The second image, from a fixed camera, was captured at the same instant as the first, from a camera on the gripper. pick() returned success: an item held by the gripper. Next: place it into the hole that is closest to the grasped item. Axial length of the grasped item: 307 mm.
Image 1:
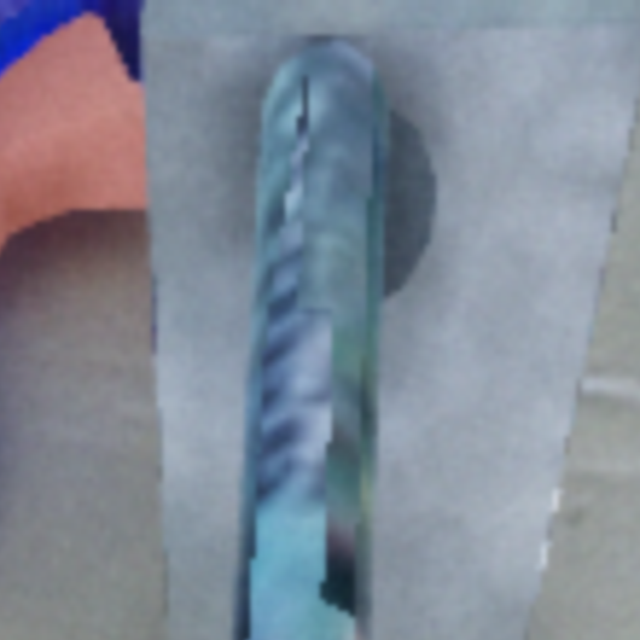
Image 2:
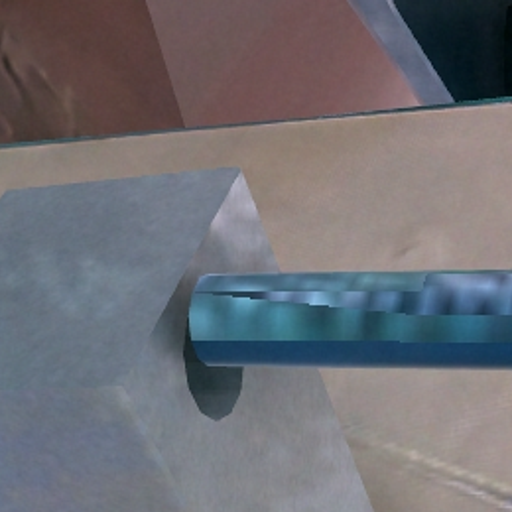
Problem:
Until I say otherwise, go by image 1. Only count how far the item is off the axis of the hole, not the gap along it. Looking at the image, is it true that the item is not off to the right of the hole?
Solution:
Yes

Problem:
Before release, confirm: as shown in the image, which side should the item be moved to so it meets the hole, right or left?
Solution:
Right

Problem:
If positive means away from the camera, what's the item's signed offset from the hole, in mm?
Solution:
-8 mm

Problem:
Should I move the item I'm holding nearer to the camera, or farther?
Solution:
I should move it farther.

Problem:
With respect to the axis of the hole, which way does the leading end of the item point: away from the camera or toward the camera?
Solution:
Toward

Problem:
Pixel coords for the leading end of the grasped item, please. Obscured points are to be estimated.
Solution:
(324, 124)

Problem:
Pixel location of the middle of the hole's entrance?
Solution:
(348, 213)

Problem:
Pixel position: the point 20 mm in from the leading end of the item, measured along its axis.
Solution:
(315, 323)

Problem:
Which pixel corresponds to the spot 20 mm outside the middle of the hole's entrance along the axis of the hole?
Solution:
(338, 383)

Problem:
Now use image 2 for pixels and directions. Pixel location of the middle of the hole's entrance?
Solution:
(215, 357)

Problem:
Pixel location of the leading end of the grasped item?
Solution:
(209, 320)

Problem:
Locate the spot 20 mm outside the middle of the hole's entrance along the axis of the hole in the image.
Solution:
(373, 350)

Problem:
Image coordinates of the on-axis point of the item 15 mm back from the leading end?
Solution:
(336, 320)

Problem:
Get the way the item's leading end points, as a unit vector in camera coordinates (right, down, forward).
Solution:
[-0.97, -0.02, 0.26]

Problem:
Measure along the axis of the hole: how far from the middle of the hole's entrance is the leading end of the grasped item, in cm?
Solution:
0.3 cm

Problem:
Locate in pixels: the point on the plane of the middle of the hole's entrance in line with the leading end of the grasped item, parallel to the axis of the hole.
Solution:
(185, 321)

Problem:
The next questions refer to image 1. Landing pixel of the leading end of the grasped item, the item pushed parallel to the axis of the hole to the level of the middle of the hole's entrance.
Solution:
(325, 98)

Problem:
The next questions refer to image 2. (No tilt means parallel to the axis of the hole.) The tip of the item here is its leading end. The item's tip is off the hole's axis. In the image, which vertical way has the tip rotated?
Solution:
Up

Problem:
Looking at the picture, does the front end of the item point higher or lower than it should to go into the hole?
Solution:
higher
